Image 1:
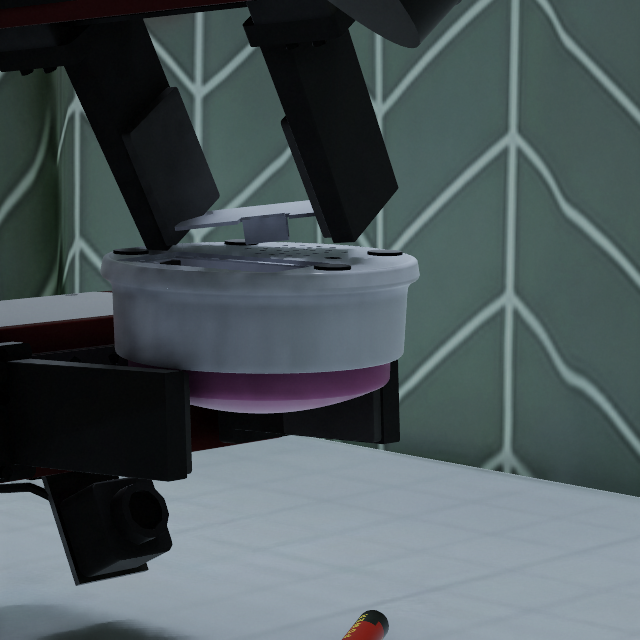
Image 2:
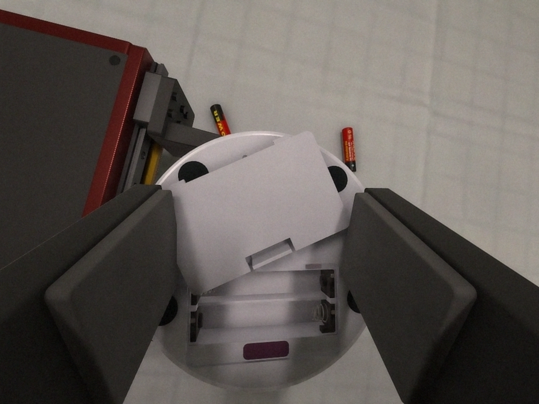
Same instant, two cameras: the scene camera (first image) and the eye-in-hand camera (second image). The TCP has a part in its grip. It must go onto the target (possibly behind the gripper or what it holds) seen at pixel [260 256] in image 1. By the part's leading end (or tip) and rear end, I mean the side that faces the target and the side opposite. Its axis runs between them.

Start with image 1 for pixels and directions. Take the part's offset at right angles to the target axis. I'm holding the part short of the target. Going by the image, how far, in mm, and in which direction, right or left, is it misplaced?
2 mm, right

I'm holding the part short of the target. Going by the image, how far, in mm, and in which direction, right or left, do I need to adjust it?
2 mm, left

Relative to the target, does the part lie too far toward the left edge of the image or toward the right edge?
It lies too far toward the right edge.

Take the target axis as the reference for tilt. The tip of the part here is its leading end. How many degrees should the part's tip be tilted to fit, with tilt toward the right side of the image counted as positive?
-8°

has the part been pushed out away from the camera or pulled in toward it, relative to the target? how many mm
pushed out away from the camera, 3 mm

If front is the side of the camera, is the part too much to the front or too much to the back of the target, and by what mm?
Too much to the back, 3 mm.
